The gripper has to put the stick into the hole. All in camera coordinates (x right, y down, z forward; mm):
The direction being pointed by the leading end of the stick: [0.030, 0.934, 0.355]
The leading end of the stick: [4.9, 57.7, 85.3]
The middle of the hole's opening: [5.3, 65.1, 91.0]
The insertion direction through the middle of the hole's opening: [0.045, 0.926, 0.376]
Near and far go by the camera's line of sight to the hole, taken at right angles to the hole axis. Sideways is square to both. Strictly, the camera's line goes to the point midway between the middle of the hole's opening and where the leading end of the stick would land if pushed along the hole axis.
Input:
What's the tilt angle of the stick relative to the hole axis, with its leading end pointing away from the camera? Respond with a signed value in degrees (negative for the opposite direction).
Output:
-1
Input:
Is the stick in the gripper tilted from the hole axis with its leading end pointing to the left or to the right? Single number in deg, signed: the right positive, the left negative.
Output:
-1
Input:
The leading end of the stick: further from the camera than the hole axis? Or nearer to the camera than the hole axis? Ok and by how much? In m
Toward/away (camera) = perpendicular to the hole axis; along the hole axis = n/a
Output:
nearer, 0.0026 m
